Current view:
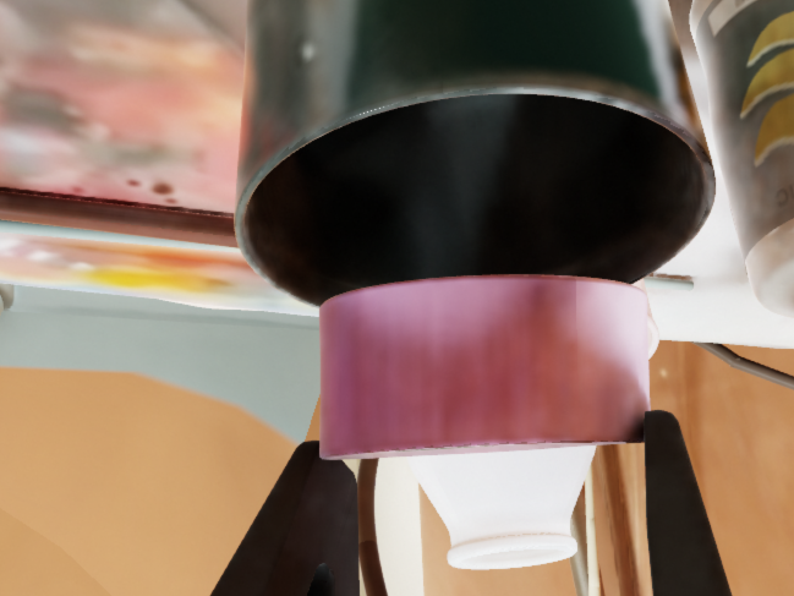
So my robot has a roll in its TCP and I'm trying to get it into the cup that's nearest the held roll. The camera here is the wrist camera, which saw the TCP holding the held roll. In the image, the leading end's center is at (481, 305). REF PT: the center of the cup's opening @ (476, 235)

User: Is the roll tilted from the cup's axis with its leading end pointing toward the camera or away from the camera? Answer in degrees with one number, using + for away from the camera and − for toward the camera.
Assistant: -14

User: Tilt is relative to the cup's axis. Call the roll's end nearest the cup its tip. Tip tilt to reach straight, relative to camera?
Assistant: 14° away from the camera.

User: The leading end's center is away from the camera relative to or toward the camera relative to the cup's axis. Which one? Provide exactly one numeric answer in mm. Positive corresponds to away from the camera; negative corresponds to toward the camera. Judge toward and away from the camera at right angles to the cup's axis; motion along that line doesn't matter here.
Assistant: -2.6

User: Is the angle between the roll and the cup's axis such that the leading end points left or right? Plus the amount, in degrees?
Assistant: right, 3 deg

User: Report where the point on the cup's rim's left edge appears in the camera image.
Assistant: (251, 258)

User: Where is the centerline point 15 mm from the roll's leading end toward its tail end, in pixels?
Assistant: (486, 420)

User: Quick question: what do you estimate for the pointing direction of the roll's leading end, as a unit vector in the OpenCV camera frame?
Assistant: [-0.04, -0.99, 0.14]

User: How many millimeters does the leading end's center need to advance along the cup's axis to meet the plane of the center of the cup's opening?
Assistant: 11.8 mm

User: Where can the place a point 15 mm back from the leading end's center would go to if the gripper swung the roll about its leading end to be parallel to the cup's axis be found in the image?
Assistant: (492, 415)

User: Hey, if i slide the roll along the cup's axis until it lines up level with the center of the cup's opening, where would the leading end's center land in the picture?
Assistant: (473, 226)
